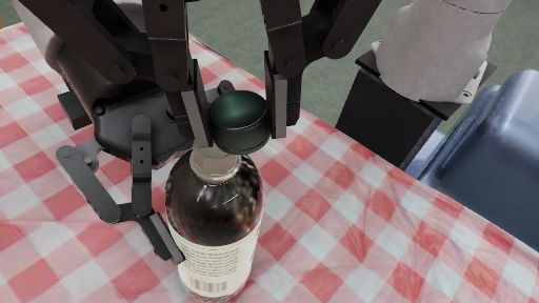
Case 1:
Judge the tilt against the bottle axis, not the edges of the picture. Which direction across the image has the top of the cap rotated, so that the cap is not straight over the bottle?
Left
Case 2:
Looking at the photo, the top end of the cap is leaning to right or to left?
left
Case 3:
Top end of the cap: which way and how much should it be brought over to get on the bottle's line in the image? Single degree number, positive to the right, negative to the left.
10°
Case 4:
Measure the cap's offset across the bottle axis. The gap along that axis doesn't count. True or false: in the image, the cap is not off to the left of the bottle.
True
